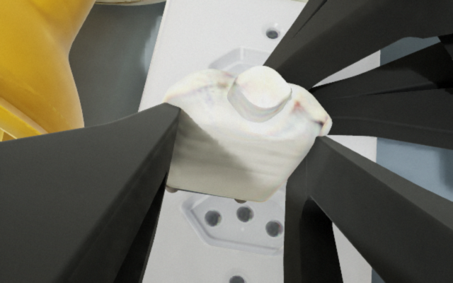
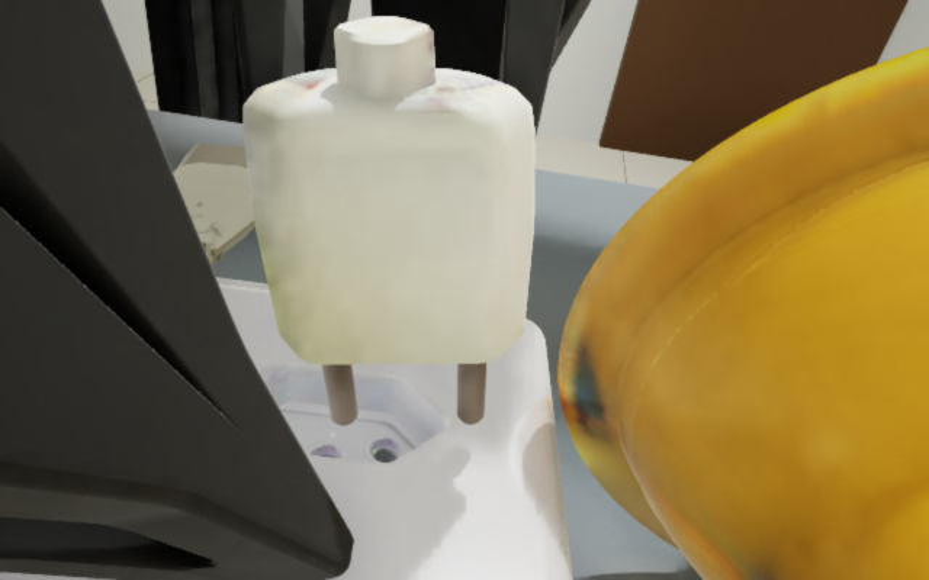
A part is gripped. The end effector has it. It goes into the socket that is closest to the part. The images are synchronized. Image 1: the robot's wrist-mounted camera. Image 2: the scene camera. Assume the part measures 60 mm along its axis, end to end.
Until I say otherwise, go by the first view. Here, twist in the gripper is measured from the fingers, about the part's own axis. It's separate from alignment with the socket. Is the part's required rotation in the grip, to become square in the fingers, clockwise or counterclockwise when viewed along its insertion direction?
Clockwise
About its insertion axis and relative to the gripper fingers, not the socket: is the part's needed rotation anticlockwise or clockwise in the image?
clockwise
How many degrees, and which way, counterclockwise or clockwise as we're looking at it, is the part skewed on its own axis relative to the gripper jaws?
3 degrees counterclockwise
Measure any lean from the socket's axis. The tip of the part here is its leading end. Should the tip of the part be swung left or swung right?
It should be swung right.
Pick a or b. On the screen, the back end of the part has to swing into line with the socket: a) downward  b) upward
a
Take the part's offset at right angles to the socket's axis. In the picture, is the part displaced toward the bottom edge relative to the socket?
No
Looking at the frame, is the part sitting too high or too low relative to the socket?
Too high
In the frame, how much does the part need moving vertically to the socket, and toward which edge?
6.1 mm, toward the bottom edge
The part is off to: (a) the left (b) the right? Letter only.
a
